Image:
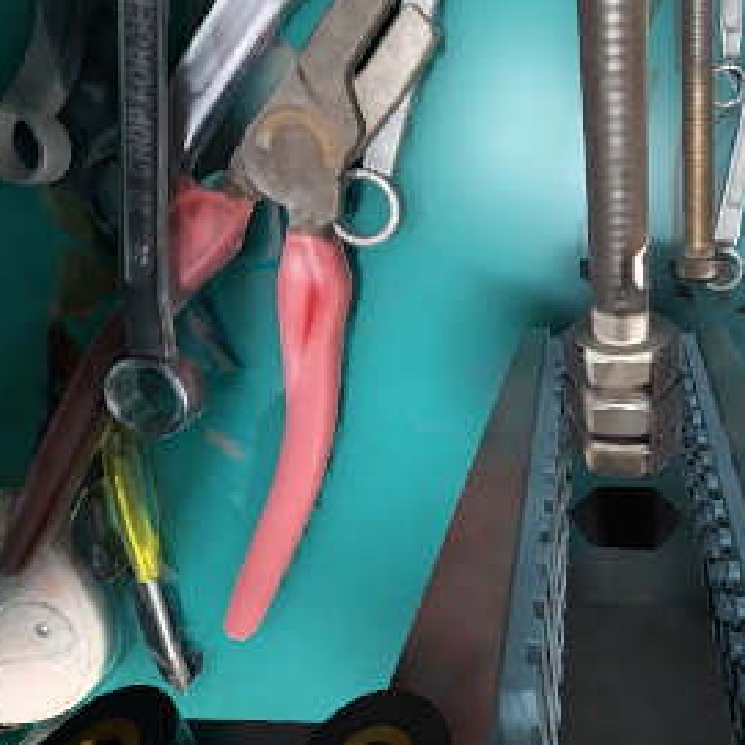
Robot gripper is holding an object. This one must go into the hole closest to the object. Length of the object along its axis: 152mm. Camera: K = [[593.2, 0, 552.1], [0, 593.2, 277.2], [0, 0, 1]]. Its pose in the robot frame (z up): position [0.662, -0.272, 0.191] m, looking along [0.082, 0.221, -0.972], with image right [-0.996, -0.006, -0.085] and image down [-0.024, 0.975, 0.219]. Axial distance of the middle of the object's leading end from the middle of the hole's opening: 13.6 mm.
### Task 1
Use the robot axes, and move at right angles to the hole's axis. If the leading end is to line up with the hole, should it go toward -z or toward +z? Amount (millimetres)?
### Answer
0.0 mm

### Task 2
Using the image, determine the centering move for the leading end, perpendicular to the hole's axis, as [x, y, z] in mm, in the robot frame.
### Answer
[0.1, 0.0, 0.0]

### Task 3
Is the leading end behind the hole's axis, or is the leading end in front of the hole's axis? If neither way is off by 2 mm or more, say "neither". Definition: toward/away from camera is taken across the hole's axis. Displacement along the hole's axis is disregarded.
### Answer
neither

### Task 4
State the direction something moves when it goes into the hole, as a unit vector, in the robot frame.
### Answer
[-0.05, 1.00, 0.00]

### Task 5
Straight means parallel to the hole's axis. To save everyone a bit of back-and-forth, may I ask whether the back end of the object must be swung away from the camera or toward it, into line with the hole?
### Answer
Away

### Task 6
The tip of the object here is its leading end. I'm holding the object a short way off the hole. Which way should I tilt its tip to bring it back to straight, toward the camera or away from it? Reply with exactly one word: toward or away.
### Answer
toward

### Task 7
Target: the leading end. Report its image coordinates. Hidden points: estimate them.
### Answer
(624, 445)

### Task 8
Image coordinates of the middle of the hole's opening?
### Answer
(625, 514)

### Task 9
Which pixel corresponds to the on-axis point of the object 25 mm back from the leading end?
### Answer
(620, 317)

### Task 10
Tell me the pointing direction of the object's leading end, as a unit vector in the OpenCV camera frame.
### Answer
[0.07, 0.91, 0.40]

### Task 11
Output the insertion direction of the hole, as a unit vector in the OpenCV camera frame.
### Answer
[0.05, 0.98, 0.22]

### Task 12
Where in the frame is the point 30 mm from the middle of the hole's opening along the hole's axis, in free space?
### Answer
(621, 356)

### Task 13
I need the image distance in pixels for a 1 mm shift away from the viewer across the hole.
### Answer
3.4

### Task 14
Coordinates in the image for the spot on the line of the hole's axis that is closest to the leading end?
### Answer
(623, 445)

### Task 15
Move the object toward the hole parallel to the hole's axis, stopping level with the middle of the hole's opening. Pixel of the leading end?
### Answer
(625, 514)
